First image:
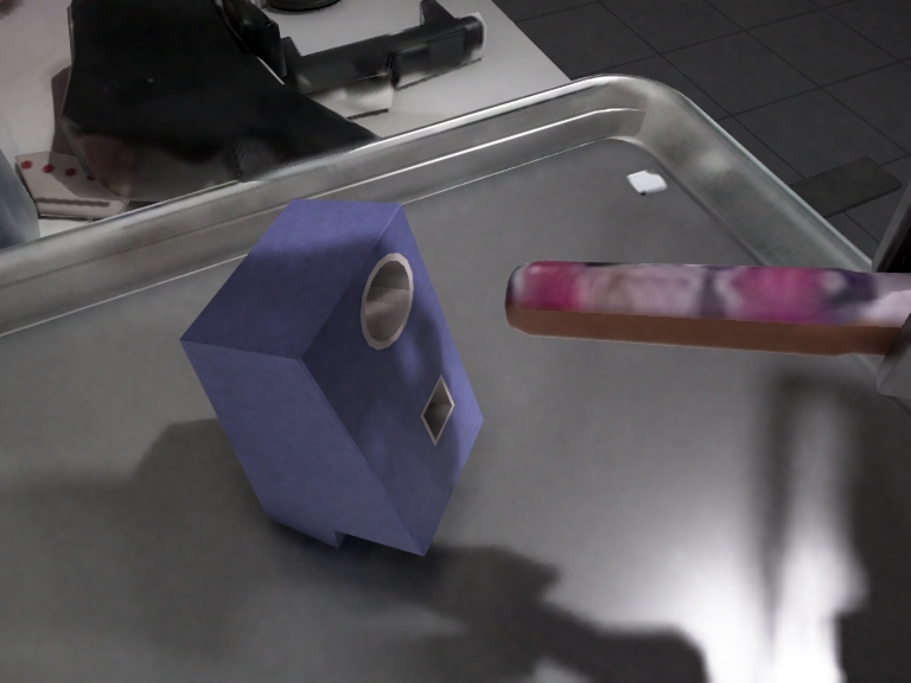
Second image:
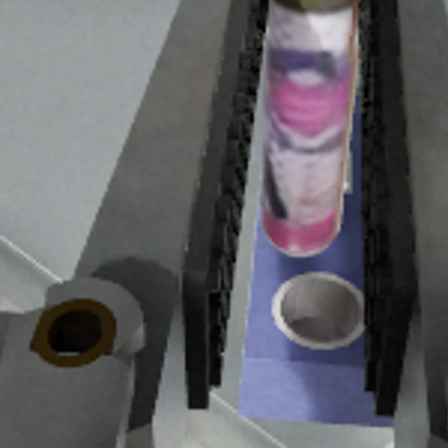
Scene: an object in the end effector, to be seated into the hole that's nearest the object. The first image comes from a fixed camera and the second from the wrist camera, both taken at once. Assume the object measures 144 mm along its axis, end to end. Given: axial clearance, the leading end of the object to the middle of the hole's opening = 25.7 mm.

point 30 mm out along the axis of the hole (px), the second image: (336, 236)
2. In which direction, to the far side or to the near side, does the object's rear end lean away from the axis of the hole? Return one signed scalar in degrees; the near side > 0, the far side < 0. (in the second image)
1
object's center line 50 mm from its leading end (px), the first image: (784, 309)
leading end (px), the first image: (514, 296)
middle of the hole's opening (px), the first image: (388, 301)
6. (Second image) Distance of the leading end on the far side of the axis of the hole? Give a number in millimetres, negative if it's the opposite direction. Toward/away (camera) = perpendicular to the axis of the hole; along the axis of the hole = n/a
1.7
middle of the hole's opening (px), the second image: (320, 309)
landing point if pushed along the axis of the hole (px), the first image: (406, 285)
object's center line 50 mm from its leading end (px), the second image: (309, 75)
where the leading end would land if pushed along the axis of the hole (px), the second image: (289, 296)
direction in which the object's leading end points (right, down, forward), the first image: [-0.91, -0.07, 0.41]
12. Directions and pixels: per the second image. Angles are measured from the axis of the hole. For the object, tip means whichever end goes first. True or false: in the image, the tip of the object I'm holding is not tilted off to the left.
True
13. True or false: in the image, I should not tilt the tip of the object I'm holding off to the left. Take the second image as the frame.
False
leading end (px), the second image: (300, 234)
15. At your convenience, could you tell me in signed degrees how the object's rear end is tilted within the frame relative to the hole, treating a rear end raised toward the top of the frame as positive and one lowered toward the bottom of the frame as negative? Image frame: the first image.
+3°
